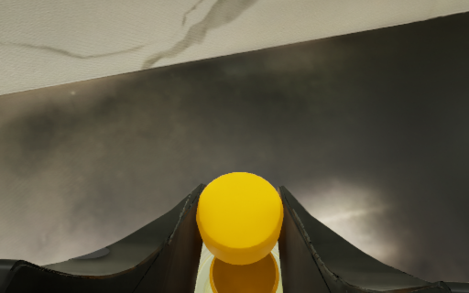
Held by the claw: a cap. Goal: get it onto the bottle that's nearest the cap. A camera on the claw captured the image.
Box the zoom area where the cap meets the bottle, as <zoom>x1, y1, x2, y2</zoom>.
<zoom>130, 103, 320, 293</zoom>
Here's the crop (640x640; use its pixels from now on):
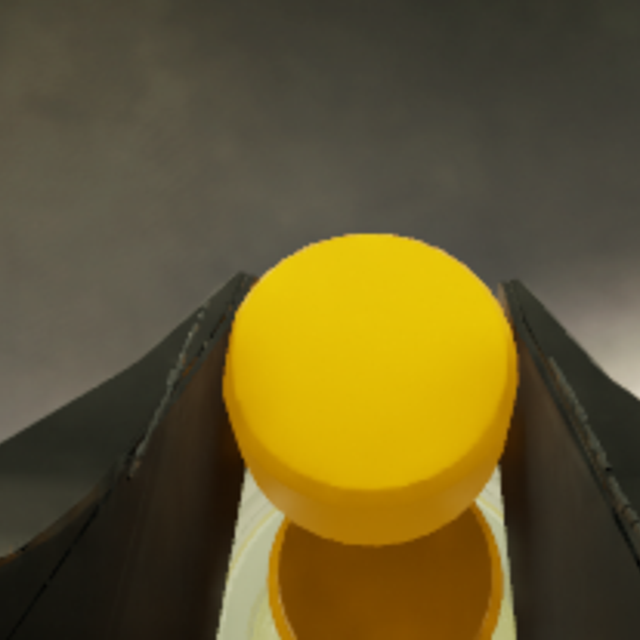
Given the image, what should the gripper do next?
Tilt the cap's top 6° toward the bottom of the picture, pivoting on its leading end. Move the cap 2 mm to the right and 17 mm toward the bottom of the picture. Then guide it straight on.
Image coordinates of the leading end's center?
(371, 408)
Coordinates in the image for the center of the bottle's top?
(385, 568)
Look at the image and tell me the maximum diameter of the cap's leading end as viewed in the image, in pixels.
271
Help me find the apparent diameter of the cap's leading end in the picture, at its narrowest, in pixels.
257
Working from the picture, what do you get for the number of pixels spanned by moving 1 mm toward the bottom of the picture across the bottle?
8.5
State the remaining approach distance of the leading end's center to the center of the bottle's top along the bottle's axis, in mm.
Hard to tell from nearly end-on: probably 10 to 25 mm. A look from the side would help.
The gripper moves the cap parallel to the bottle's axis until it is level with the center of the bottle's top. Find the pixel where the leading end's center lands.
(372, 436)
